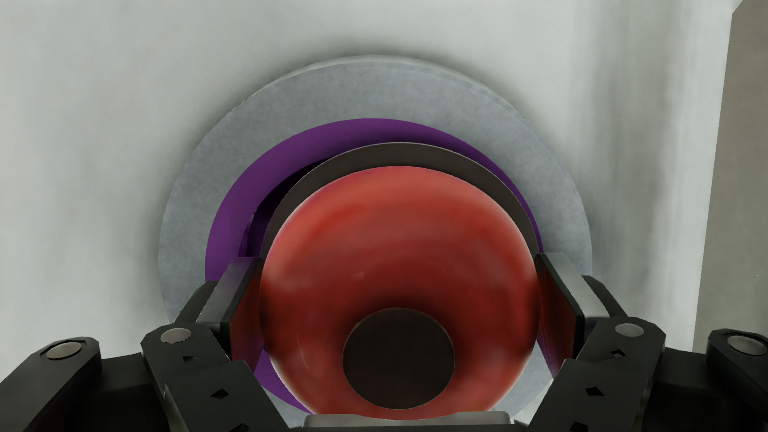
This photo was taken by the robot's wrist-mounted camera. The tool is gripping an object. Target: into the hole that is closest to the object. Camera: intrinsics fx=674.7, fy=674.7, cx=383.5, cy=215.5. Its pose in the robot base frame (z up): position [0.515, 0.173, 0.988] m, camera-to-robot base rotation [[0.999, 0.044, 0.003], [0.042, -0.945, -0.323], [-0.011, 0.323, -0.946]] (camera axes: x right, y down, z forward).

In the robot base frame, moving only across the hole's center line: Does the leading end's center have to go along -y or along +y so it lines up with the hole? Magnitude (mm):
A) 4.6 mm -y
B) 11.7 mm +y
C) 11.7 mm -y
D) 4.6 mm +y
A
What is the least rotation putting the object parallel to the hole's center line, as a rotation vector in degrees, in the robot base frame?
[0, 0, 0]
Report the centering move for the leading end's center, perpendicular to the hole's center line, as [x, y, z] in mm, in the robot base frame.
[-6.4, -4.6, 0.0]
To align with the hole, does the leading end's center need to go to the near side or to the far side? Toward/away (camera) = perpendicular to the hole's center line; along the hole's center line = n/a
Far side
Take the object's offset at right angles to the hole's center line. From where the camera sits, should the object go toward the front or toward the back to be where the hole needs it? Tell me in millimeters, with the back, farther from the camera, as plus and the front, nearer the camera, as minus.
+4.4 mm
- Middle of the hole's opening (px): [374, 282]
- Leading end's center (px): [399, 273]
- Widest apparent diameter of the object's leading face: 276 px
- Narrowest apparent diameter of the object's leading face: 248 px
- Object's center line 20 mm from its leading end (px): [401, 307]
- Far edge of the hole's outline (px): [373, 401]
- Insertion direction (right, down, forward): [0.01, -0.32, 0.95]
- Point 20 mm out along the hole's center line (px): [372, 317]
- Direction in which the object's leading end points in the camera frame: [0.00, -0.32, 0.95]
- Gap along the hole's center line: 3.2 mm
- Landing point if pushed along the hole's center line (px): [399, 268]
